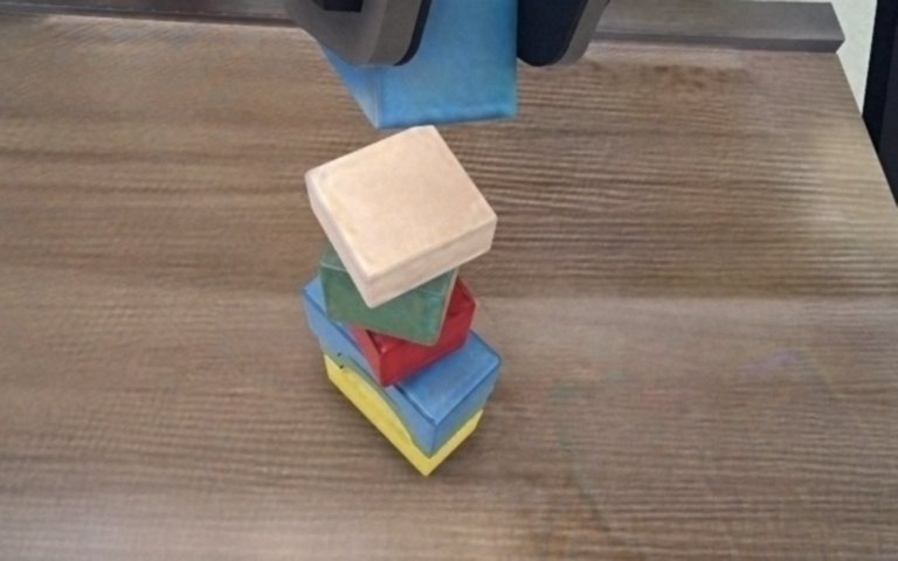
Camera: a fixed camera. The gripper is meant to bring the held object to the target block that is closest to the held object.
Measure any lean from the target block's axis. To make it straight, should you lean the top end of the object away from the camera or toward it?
toward
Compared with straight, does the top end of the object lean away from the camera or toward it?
away
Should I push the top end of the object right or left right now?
Left
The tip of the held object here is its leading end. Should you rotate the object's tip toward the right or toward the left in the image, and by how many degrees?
Toward the right, 24.5°
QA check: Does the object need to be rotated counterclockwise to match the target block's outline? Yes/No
No
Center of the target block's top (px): (401, 192)
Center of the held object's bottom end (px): (403, 58)
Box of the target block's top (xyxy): [301, 117, 501, 279]
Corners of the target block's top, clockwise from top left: (301, 170), (430, 117), (501, 215), (367, 279)
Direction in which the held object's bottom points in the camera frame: [-0.48, 0.54, 0.69]
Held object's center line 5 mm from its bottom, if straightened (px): (404, 33)
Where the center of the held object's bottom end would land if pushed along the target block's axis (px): (401, 191)
